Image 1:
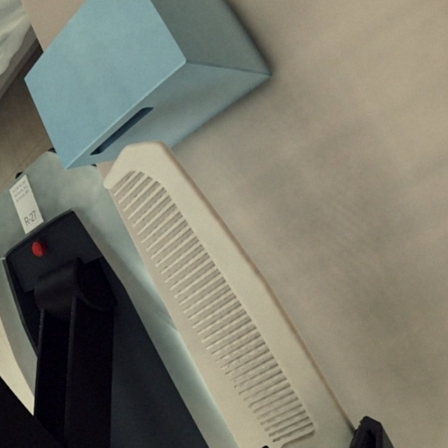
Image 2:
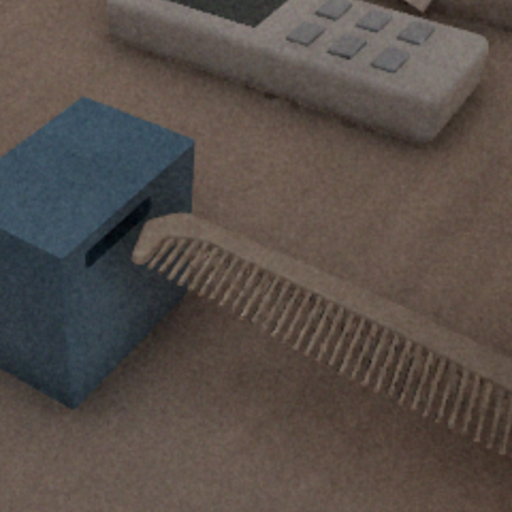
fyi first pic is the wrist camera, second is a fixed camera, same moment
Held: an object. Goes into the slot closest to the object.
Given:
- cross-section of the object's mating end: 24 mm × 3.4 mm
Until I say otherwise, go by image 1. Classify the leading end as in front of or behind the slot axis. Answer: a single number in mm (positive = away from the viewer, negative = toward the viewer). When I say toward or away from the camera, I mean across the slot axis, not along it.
-4

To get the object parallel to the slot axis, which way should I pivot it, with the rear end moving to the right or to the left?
Left

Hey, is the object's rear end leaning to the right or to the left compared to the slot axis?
Right

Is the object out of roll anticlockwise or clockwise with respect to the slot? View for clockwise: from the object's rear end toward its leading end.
Clockwise

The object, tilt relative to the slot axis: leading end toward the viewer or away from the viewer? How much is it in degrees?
3° toward
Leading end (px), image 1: x=125, y=147
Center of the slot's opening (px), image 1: x=119, y=132
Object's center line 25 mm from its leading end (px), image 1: x=174, y=225
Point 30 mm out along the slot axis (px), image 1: x=167, y=226
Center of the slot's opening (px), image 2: x=119, y=231
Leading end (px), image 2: x=144, y=225
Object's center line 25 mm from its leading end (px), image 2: x=239, y=274
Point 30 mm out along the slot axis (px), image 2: x=229, y=282
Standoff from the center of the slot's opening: 6 mm
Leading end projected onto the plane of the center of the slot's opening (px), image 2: x=124, y=216
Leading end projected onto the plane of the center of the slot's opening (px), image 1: x=116, y=129
